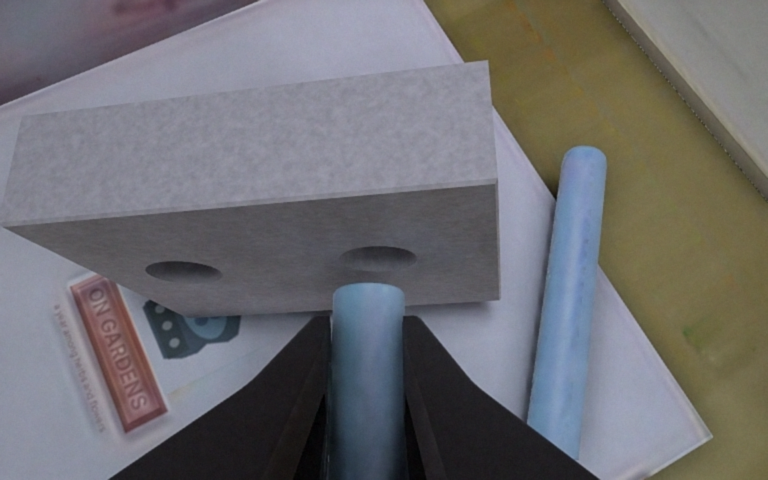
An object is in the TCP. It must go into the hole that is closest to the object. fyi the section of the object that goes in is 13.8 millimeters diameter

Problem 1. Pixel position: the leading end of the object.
(369, 292)
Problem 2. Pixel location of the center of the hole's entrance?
(378, 259)
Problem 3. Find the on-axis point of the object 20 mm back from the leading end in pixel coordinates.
(368, 398)
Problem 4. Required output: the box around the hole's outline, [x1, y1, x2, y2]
[339, 246, 417, 271]
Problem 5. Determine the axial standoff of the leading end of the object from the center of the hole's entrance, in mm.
5.3
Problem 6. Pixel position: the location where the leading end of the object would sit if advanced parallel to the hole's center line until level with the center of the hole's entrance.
(368, 266)
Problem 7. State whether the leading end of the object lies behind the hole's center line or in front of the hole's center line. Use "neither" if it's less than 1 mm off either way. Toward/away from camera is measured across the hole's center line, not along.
behind
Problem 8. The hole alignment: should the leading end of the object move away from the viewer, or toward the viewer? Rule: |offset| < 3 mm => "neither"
toward
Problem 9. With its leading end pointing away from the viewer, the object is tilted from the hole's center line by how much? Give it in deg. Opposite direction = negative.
0
